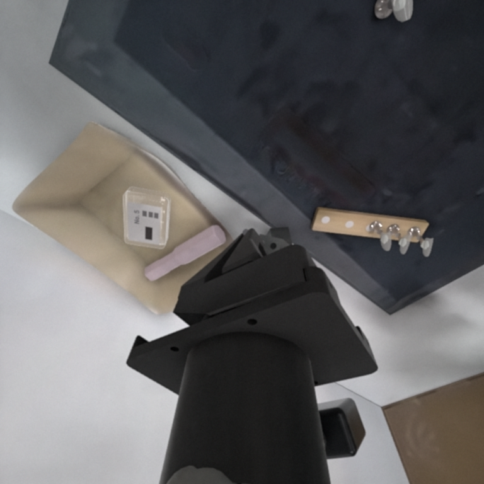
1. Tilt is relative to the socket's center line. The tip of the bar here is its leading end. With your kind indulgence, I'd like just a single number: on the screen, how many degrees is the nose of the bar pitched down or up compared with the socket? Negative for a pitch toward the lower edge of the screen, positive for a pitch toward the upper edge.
-4.1°

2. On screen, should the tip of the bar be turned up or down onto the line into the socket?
up

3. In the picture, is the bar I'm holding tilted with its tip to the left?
No

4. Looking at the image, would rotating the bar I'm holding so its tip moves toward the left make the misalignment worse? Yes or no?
No

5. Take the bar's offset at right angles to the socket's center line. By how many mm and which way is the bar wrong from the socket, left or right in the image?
6.5 mm left

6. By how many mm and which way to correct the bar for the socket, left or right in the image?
6.5 mm right

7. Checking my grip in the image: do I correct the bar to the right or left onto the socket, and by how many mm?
Right, 6.5 mm
